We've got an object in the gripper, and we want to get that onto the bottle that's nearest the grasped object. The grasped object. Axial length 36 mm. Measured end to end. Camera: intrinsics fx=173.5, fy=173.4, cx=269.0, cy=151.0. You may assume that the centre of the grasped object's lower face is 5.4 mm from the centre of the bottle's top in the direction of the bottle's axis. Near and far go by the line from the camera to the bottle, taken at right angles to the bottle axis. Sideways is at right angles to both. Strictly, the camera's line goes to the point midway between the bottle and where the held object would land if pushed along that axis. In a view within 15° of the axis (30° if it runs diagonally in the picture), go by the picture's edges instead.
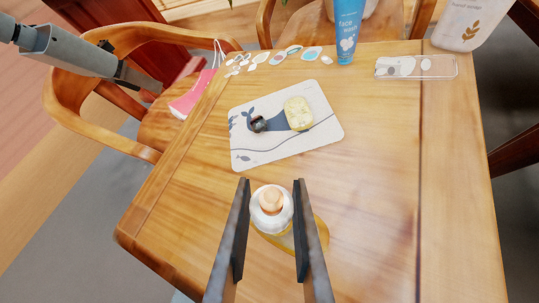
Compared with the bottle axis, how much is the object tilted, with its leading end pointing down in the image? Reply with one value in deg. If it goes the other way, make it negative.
12
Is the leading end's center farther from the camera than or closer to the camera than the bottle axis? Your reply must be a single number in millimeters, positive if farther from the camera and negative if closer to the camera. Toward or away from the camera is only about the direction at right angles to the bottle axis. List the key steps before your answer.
Leading end at (271, 212), bottle at (273, 217)
Gap along the axis ≈ 5.4 mm
Pushed straight on, it lands at (273, 213)
Its miss has a component of 1.9 px farther from the camera
Scale that way ≈ 1.23 px/mm
Offset = 1.9 / 1.23 = 1.5 mm
Final answer: 1.5
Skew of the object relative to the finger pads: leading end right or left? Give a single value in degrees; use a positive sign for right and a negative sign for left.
0
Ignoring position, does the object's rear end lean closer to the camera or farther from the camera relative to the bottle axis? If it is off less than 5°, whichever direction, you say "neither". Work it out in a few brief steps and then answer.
Leading end at (271, 212)
30 mm back along its center line: (271, 199)
If it were straight, that would be at (258, 203)
The difference has a component of 8.7 px closer to the camera
At about 1.5 px/mm, that's 8.7 / 1.5 = 5.8 mm
Its rear end leans asin(5.8 / 30) = 11° that way, so its leading end points farther from the camera
Final answer: closer
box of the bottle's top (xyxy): [258, 200, 289, 234]
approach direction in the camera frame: [0.29, 0.47, 0.83]
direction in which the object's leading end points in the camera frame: [0.02, 0.55, 0.83]
